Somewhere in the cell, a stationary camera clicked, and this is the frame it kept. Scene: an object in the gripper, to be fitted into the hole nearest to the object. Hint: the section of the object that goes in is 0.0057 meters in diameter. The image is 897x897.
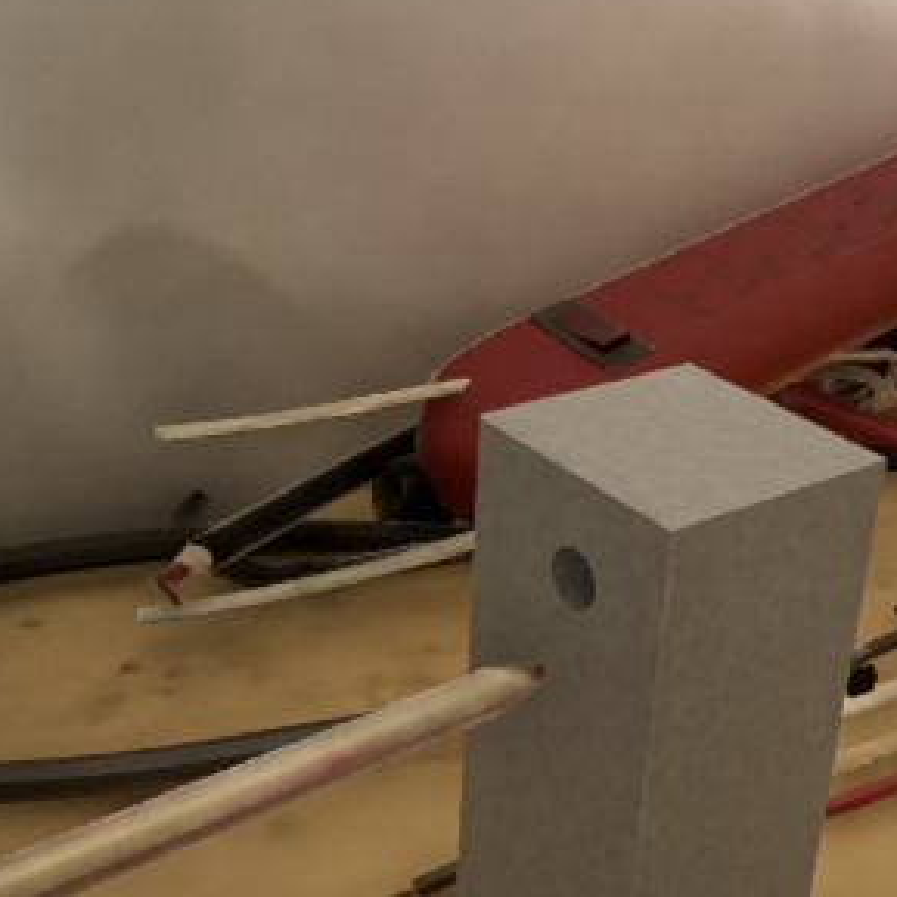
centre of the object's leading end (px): [540, 671]
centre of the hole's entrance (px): [573, 578]
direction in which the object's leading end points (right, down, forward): [0.66, -0.22, 0.71]
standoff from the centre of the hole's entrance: 8 mm
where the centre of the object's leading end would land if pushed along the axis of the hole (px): [589, 652]
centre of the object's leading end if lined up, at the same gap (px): [523, 595]

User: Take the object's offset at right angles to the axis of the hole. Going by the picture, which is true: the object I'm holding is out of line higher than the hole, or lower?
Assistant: lower

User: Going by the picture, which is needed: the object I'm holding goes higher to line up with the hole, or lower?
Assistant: higher

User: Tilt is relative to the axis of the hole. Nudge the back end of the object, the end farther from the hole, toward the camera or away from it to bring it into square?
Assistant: Away from it

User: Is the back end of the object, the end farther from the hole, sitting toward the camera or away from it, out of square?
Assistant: Toward the camera
